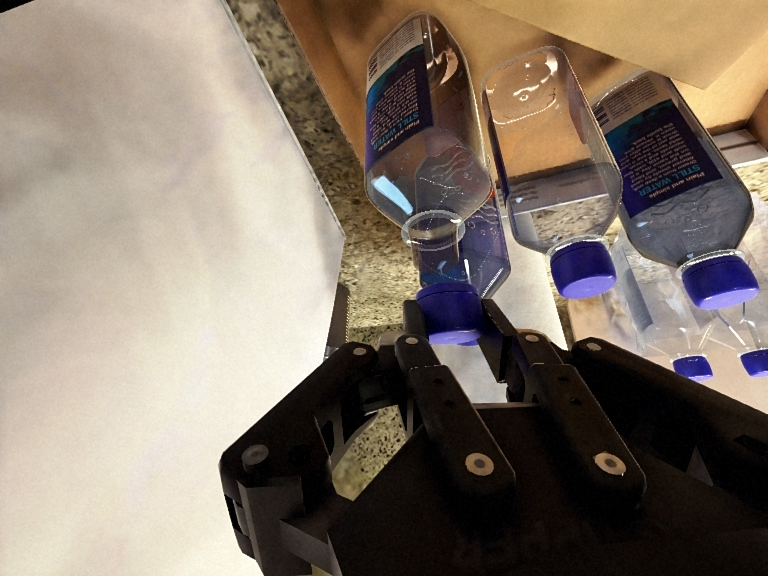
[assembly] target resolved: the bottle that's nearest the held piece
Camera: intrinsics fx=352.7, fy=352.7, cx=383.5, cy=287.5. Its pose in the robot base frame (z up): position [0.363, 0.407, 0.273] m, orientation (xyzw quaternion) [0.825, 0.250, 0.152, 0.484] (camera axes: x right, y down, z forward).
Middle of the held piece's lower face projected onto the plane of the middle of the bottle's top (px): (442, 260)
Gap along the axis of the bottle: 0.018 m

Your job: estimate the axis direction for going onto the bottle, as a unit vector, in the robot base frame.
[0.00, 0.00, -1.00]
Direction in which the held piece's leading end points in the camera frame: [-0.03, -0.93, 0.36]

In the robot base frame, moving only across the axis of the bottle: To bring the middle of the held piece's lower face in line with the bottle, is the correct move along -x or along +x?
-x

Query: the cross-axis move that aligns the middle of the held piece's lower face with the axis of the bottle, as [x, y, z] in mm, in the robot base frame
[-2.2, -2.5, 0.0]
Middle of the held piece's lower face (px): (446, 293)

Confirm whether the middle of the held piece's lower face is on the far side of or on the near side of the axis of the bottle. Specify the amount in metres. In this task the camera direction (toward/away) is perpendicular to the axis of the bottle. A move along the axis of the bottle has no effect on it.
0.000 m
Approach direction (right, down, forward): [-0.01, -0.87, 0.48]

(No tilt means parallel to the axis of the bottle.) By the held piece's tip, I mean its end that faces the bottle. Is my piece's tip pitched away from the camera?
No.

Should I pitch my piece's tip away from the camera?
Yes.
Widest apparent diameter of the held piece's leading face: 63 px
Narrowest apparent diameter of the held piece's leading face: 21 px
